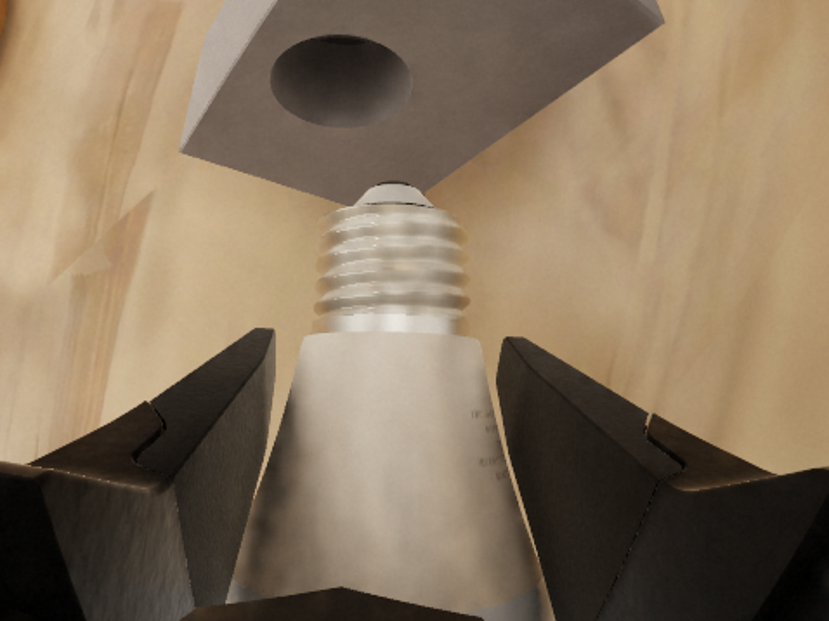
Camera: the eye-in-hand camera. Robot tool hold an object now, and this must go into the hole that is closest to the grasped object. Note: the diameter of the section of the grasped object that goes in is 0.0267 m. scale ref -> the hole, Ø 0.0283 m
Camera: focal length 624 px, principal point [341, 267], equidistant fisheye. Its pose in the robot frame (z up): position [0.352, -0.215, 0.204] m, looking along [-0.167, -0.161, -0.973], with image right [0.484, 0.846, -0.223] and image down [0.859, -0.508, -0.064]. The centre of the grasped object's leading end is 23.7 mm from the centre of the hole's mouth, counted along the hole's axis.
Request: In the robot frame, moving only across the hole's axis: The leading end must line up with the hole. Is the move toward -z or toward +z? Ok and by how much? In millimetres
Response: 1.4 mm +z

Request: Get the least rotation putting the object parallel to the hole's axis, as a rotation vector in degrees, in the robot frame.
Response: [-6, -10, 2]

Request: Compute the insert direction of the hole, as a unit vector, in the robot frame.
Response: [-0.83, 0.43, -0.35]

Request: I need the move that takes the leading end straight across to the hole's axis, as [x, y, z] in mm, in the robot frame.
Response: [-5.2, -8.9, 1.4]

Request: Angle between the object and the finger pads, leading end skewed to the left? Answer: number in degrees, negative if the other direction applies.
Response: 1

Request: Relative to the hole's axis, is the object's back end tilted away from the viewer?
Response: yes

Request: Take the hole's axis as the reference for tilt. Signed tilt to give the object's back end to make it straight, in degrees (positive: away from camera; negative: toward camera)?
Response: -12°

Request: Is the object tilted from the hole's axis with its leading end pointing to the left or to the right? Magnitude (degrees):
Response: 0°

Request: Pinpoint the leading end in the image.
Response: [393, 185]

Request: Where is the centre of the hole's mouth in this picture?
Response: [340, 85]

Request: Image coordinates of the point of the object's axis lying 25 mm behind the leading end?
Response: [391, 327]

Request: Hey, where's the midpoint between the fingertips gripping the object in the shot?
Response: [389, 368]

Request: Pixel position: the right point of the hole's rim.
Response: [412, 87]

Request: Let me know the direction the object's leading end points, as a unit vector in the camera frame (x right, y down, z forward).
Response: [0.03, -0.98, 0.21]

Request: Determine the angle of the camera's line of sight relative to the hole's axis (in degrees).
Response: 49

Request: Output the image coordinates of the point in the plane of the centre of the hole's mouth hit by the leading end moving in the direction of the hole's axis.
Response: [393, 84]

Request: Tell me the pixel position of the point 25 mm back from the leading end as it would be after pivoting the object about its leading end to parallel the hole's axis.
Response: [392, 319]
